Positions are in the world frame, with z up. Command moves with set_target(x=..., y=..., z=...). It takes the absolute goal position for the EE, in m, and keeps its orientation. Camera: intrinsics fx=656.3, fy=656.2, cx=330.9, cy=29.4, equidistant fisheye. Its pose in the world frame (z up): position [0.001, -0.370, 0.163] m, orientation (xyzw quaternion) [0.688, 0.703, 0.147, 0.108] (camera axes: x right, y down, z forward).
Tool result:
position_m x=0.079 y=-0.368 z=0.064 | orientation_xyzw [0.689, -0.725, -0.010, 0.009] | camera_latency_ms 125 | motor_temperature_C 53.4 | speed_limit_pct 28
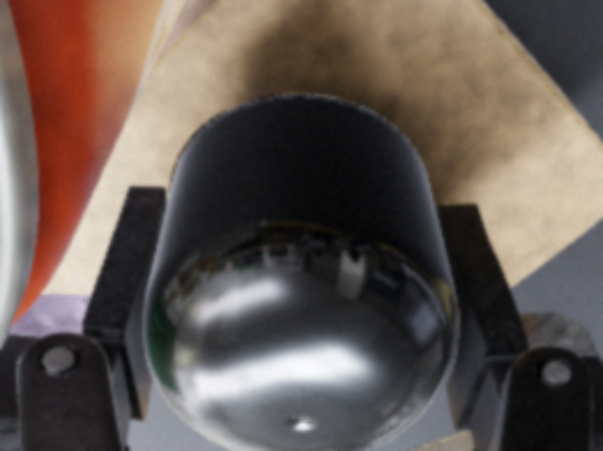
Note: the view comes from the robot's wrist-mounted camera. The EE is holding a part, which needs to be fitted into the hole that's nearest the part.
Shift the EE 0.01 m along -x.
set_target(x=0.069, y=-0.368, z=0.064)
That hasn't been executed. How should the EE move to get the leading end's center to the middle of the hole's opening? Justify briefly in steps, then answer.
Now at x=0.079 y=-0.368 z=0.064
Move by x=0.004 y=-0.001 z=-0.005
x: 0.079 + 0.004 = 0.083
y: -0.368 - 0.001 = -0.369
z: 0.064 - 0.005 = 0.059
=> set_target(x=0.083, y=-0.369, z=0.059)
